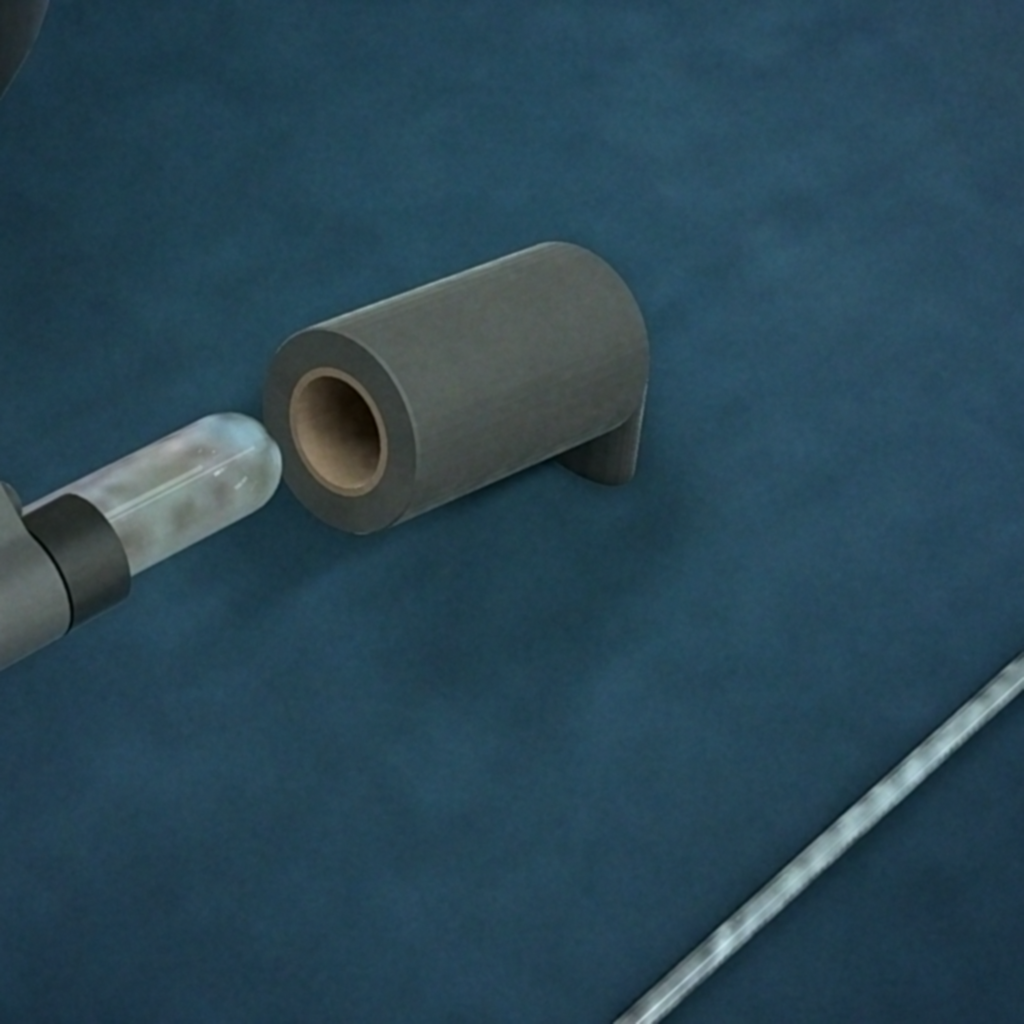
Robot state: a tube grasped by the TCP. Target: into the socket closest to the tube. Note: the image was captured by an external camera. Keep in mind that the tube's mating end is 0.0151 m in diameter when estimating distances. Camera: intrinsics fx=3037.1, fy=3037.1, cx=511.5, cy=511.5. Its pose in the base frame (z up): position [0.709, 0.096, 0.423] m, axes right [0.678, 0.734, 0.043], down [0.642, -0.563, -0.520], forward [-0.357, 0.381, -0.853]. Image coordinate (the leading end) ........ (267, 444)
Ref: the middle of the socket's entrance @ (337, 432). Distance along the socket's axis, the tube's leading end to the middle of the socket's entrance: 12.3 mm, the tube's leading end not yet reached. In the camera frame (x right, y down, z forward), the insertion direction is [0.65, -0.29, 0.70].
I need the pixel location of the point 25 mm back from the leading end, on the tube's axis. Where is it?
(134, 512)

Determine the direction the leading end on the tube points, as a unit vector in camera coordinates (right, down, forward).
[0.69, -0.39, 0.60]

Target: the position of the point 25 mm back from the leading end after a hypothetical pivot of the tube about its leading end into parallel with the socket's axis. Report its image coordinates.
(141, 494)

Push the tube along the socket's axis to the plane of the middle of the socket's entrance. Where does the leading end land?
(326, 421)

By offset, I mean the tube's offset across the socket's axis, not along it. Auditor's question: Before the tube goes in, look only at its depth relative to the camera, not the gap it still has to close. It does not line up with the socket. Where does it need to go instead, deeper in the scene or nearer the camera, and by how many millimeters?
Nearer the camera, 2 mm

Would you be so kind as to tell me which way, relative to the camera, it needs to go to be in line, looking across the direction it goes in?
Toward the camera

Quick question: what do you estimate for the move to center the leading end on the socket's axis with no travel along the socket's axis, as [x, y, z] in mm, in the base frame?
[2.5, 0.0, 0.1]

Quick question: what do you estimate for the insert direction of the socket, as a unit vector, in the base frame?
[0.00, 0.91, -0.42]

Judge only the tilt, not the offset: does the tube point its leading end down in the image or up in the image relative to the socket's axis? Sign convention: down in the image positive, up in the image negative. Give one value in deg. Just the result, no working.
-5

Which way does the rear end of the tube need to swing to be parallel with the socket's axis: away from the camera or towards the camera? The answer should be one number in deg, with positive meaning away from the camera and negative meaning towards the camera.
-7

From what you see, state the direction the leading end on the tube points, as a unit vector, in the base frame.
[0.00, 0.96, -0.28]

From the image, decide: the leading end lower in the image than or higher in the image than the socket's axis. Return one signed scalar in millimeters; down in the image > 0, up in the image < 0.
-2

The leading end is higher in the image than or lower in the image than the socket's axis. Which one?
Higher

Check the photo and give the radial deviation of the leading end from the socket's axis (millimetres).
3 mm
